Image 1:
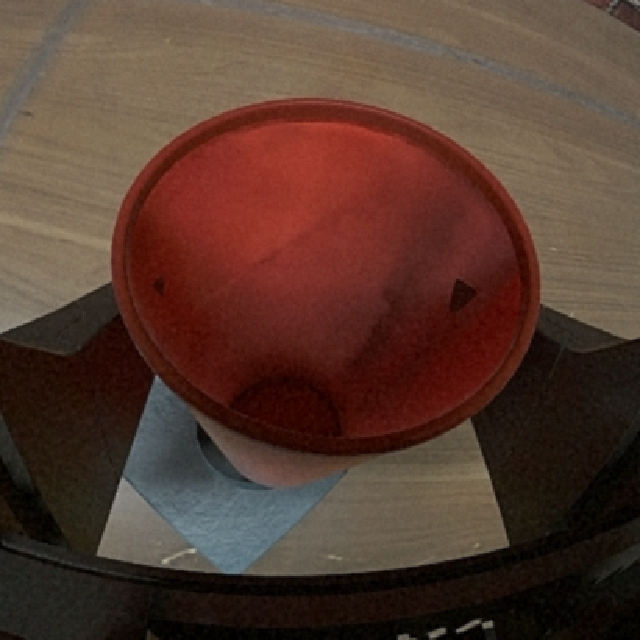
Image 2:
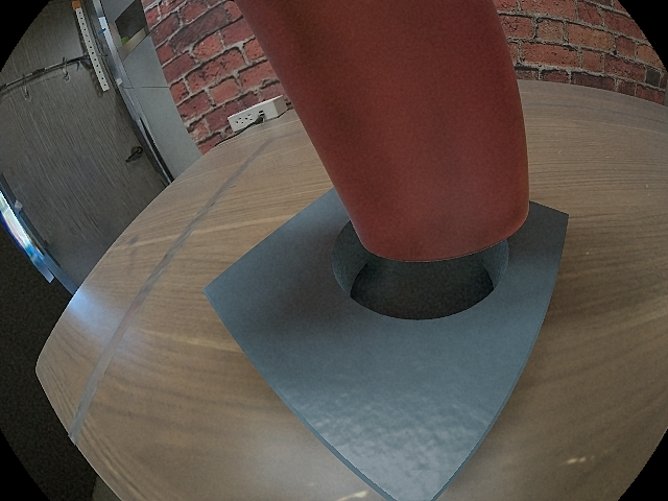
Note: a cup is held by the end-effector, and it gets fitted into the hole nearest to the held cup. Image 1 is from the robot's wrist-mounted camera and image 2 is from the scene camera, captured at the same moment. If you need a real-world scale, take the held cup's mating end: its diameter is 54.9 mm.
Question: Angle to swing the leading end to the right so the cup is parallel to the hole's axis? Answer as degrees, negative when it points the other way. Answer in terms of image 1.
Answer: -6
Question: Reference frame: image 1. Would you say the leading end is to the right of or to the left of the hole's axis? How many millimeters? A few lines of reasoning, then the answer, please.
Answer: Leading end at (282, 431), hole at (261, 429)
Gap along the axis ≈ 9.5 mm
Pushed straight in, it lands at (278, 431)
Its miss has a component of 16.9 px to the right
Scale that way ≈ 2.23 px/mm
Offset = 16.9 / 2.23 = 7.6 mm
So: right, 7.6 mm
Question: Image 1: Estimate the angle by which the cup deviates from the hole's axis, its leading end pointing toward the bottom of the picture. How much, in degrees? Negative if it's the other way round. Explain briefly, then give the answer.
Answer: Leading end at (282, 431)
50 mm back along its center line: (292, 395)
If it were straight, that would be at (311, 435)
The difference has a component of 40.2 px toward the top of the picture
At about 2.98 px/mm, that's 40.2 / 2.98 = 13.5 mm
Its rear end leans asin(13.5 / 50) = 16° that way, so its leading end points toward the bottom of the picture
So: 16
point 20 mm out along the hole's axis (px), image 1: (268, 430)
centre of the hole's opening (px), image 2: (419, 240)
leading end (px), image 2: (442, 213)
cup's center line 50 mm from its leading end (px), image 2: (386, 42)
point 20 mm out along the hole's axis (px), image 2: (413, 185)
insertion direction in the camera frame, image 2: [0.27, 0.72, 0.64]
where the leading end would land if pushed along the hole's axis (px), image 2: (442, 237)
